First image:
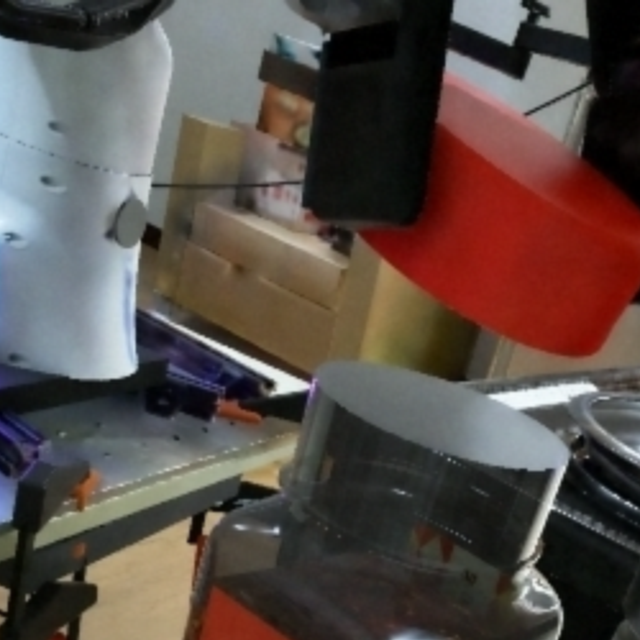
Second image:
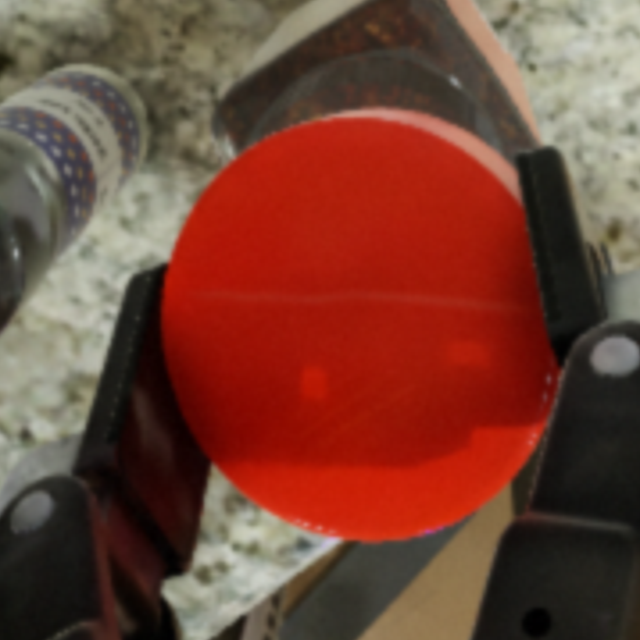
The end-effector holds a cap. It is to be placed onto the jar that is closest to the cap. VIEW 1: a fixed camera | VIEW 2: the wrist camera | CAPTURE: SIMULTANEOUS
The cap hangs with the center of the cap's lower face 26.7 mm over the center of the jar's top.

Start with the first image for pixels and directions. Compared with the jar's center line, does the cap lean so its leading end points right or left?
left

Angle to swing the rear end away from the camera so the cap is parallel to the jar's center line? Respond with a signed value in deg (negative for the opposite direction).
9

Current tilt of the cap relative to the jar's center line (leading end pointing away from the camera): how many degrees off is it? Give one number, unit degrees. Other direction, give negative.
9
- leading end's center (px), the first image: (469, 265)
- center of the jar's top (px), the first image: (445, 411)
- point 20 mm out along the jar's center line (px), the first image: (477, 308)
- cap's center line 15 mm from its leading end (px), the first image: (512, 190)
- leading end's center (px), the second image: (382, 292)
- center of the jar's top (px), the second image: (369, 221)
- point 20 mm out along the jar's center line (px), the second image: (361, 267)
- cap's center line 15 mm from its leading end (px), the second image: (361, 313)
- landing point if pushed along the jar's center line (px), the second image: (390, 227)
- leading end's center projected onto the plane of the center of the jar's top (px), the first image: (426, 405)

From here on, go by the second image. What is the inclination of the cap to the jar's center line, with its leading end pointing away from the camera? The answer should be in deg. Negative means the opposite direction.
12
